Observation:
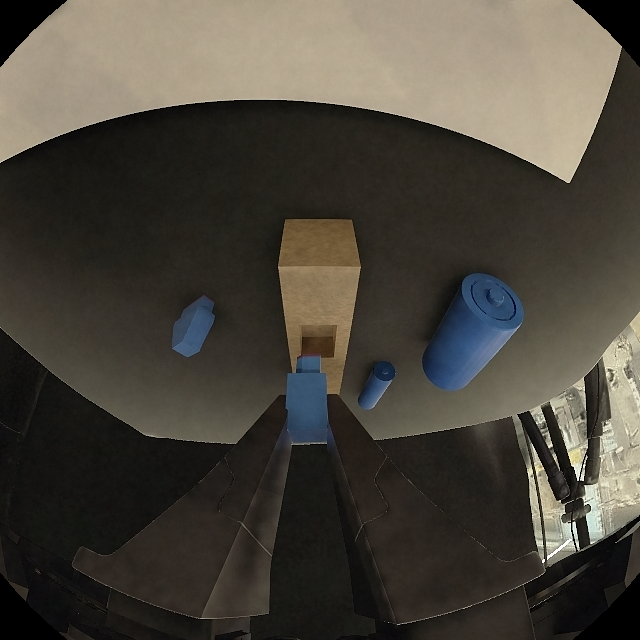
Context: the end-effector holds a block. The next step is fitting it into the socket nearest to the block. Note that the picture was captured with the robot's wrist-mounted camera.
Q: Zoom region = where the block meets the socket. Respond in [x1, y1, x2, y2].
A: [230, 310, 400, 480]
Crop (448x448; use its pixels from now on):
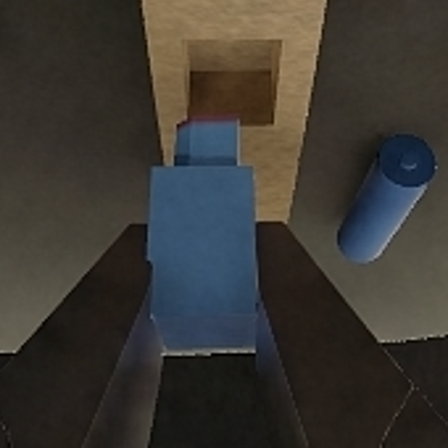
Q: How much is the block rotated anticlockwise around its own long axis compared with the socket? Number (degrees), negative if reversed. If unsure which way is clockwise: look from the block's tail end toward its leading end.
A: 2.9
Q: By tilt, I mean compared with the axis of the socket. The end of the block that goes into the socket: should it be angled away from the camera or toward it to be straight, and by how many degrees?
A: Away from the camera, 2.7°
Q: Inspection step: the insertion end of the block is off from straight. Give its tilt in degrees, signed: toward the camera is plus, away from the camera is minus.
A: 2.7°
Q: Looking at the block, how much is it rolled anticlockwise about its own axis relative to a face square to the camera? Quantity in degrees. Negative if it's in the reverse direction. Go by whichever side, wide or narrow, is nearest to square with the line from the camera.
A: 4.2
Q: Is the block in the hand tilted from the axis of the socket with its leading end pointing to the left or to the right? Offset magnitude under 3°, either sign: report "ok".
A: ok
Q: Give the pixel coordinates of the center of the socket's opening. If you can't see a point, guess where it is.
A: (231, 86)
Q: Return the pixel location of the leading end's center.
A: (210, 143)
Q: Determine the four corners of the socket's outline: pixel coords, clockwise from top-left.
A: (180, 39), (282, 38), (273, 125), (187, 126)
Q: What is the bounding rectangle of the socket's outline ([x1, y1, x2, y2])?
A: [180, 38, 282, 126]
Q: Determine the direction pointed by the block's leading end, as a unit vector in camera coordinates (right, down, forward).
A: [-0.01, -0.81, 0.58]
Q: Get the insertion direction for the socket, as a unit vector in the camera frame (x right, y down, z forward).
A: [-0.01, -0.78, 0.62]
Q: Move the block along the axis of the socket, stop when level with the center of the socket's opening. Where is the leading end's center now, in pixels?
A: (210, 83)
